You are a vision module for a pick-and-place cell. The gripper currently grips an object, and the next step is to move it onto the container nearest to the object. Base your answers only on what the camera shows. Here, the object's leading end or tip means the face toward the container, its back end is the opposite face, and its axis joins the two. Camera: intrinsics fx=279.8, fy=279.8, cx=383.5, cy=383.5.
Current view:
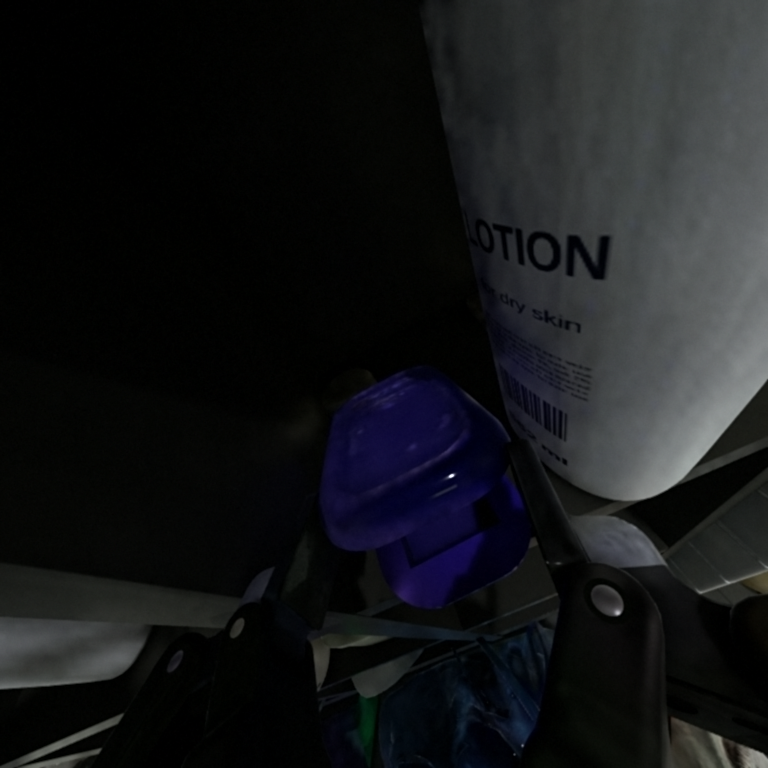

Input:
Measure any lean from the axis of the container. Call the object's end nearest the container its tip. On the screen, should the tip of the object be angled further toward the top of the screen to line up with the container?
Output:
Yes
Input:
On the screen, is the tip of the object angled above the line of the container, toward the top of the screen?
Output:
No
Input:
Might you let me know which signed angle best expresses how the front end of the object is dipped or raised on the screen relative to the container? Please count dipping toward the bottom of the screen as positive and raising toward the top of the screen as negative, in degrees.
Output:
+23.6°
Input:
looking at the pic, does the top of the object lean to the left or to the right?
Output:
left
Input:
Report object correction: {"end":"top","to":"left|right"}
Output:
{"end":"top","to":"right"}
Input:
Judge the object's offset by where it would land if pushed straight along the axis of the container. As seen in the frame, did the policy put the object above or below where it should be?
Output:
Above
